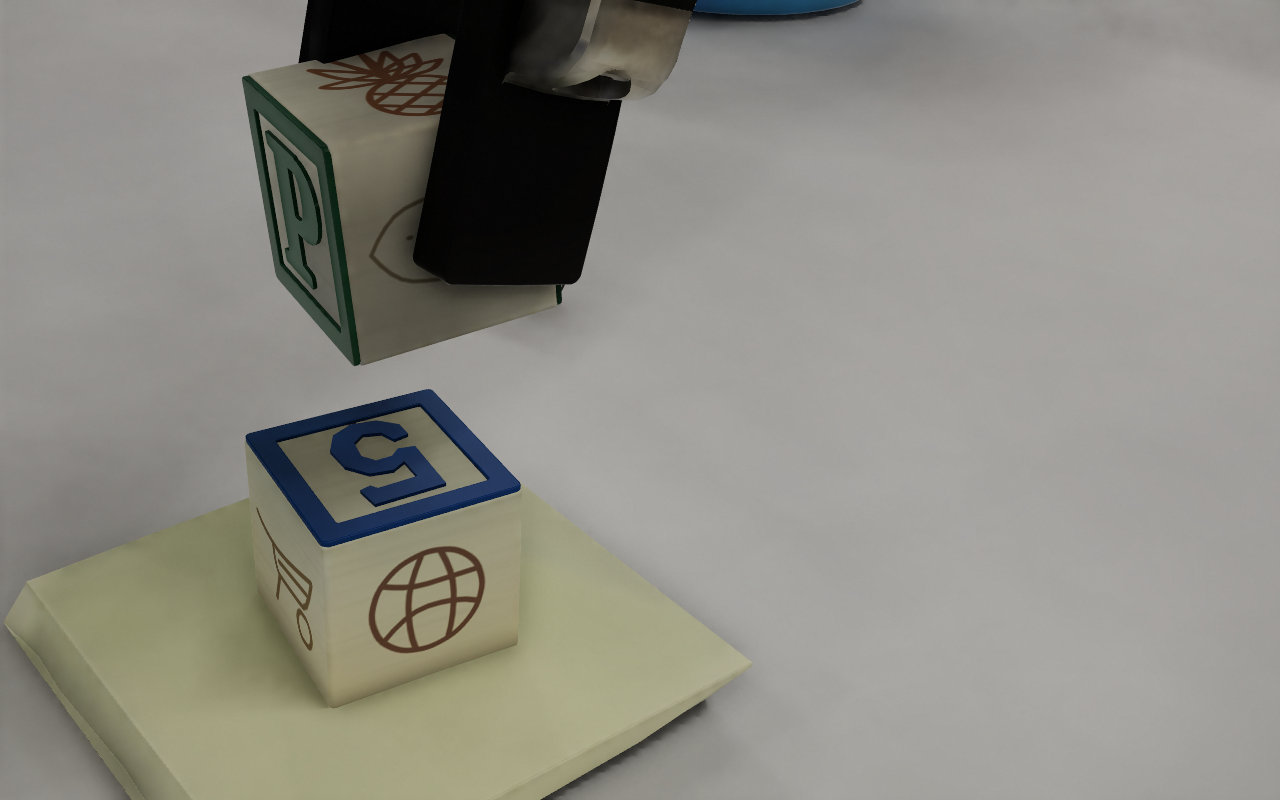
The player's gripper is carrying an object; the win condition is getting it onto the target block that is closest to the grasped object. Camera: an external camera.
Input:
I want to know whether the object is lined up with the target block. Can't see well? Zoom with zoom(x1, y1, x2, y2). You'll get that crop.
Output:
zoom(60, 40, 700, 680)
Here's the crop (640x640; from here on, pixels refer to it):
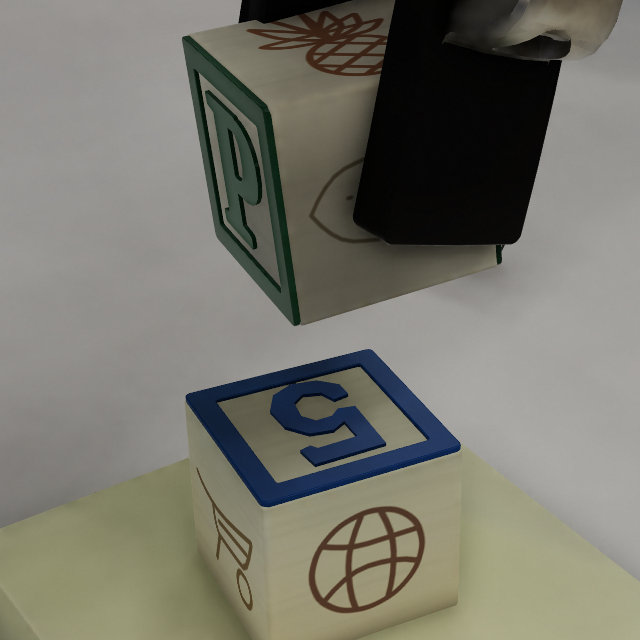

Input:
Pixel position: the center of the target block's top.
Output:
(320, 419)

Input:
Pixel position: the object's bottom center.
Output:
(356, 252)

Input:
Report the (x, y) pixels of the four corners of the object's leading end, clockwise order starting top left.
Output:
(215, 237), (407, 186), (503, 267), (295, 330)

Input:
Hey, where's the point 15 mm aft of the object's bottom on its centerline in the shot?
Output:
(344, 150)

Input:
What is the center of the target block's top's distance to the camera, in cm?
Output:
21.1 cm

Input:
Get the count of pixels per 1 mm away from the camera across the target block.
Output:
3.9

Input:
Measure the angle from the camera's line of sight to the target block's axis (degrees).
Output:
56.5 degrees

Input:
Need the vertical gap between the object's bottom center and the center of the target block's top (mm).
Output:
23 mm

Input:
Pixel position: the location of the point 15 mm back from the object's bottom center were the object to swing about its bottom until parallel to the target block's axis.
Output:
(354, 149)

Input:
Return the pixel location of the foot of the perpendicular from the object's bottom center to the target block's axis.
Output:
(316, 273)

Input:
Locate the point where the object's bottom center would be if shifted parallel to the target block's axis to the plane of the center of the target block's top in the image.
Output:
(358, 395)

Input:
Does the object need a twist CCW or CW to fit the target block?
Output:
It needs a 1.6° twist CCW.

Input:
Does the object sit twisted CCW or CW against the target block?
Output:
It sits twisted 1.6° CW.

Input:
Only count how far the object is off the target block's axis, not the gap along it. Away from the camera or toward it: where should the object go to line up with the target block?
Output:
Toward it

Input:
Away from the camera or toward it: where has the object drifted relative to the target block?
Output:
Away from it

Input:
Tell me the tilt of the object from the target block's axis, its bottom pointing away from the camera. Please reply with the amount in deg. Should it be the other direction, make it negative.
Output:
0.7

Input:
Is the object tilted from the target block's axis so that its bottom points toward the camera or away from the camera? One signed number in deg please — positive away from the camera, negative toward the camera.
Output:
0.7

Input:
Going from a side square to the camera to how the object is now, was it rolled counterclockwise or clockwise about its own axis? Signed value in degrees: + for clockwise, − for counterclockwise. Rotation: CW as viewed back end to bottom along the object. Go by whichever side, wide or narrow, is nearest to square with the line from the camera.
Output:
-20.8

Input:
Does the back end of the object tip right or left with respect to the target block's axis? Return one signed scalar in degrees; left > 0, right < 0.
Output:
5.1

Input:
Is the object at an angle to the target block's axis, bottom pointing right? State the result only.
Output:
yes
